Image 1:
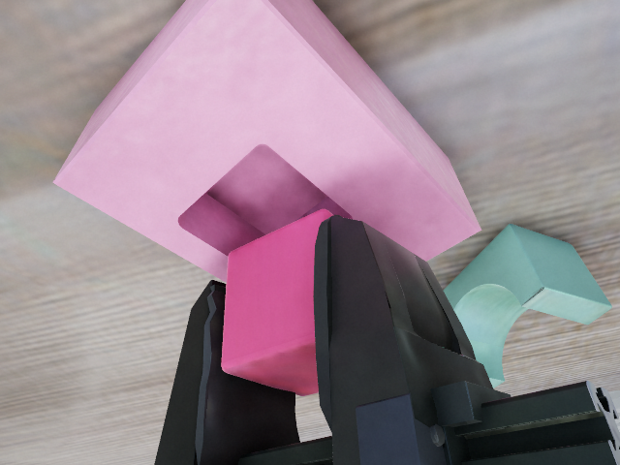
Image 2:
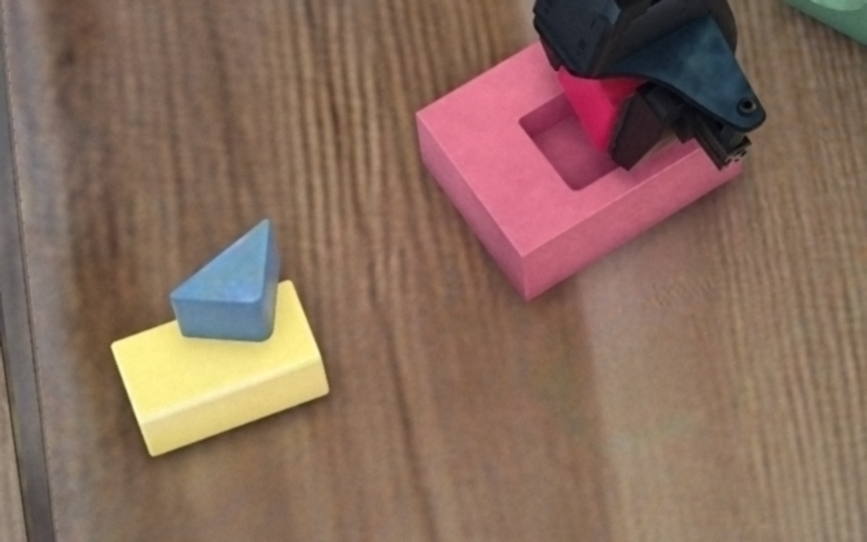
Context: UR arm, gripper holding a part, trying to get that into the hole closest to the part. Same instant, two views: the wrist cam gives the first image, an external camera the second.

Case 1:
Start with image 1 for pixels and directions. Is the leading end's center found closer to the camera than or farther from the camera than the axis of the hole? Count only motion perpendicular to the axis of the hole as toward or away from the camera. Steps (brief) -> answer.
Image 1: leading end at (309,256), hole at (267,222)
Image 2: leading end at (618,99), hole at (588,131)
Let g be the gap along the axis, d the offset away from image 1's camera, and s the offset to the right in image 1
s ≈ 10.2 mm
In image 1 it looks 8.1 mm out along the axis: 0.68 g + 0.73 d - 0.05 s = 8.1
In image 2 it looks 9.8 mm across the axis (right is positive): 0.98 d + 0.22 s = 9.8
Solving: g = 4.4 mm, d = 7.7 mm
Final answer: farther

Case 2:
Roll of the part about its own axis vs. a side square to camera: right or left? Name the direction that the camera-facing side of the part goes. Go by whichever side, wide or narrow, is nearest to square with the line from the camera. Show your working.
Across its leading end, its midline runs from (263,274) to (360,235)
Square to the camera, that would run from (249,259) to (368,252)
So it's rolled about 33° left
Final answer: left

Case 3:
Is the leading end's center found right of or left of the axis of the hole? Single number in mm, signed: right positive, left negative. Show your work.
Leading end at (309,256), hole at (267,222)
Gap along the axis ≈ 4.3 mm
Pushed straight in, it lands at (308,243)
Its miss has a component of 40.8 px right
Scale that way ≈ 4.0 px/mm
Offset = 40.8 / 4.0 = 10.2 mm
Final answer: 10.2

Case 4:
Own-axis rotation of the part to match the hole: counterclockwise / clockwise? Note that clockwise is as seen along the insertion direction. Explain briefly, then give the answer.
Across its leading end, its midline runs from (263,274) to (360,235)
Matched to the hole, that would run from (268,276) to (356,231)
So it's rolled about 7° clockwise
Final answer: counterclockwise

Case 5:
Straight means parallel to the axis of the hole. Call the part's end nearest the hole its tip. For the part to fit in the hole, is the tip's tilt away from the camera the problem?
No

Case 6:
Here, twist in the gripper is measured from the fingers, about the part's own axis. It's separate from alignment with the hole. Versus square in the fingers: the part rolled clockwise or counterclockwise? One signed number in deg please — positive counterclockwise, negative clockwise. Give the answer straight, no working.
-10

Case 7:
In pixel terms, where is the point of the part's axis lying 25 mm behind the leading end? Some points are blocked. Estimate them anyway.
(314,353)

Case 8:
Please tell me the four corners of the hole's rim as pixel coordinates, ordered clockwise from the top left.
(170,221), (262,141), (360,223), (270,282)

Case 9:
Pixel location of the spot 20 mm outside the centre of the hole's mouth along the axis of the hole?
(265,286)

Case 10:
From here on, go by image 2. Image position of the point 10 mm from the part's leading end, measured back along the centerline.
(624,85)

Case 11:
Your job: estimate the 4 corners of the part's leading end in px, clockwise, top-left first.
(554,75), (640,45), (682,123), (595,155)

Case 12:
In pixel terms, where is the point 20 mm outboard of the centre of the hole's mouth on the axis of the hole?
(587,100)

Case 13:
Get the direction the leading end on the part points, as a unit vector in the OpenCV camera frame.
[-0.14, 0.41, 0.90]

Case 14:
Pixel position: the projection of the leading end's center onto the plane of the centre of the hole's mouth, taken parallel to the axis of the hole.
(618,106)
